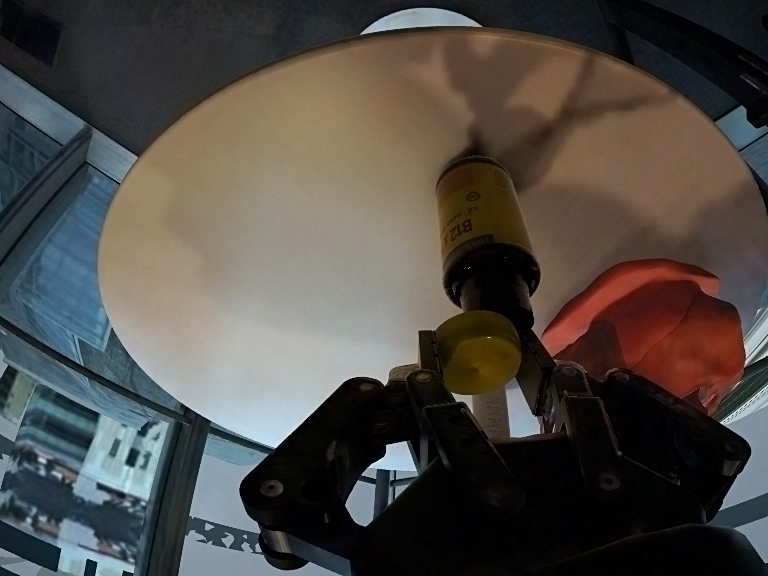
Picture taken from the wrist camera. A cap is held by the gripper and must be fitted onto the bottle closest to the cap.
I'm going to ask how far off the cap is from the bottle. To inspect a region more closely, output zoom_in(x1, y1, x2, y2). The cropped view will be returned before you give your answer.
zoom_in(310, 170, 540, 400)
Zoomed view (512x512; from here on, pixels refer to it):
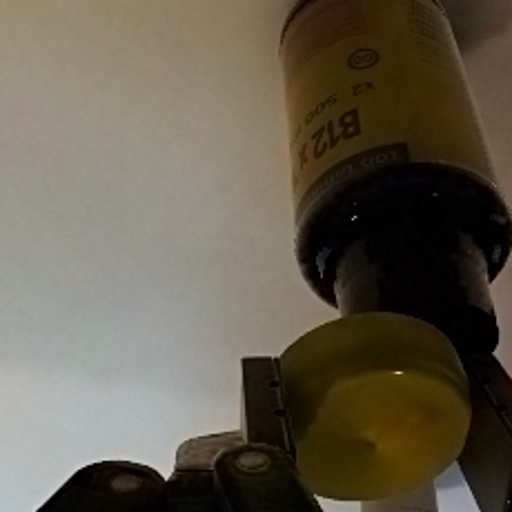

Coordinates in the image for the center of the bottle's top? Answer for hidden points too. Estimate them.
(422, 348)

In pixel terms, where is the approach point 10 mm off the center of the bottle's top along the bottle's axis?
(427, 390)

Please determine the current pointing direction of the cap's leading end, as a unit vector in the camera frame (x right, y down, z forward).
[0.02, -0.60, 0.80]

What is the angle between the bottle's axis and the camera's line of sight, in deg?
57.4°

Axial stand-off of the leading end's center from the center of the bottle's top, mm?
7.9 mm

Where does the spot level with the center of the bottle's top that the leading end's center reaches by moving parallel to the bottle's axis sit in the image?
(361, 355)

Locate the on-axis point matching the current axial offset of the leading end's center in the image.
(426, 381)

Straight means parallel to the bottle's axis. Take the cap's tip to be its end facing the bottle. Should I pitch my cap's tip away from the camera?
No.

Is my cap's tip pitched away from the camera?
Yes.

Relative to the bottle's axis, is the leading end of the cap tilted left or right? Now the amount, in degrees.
left, 5.9°

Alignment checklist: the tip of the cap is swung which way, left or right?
left
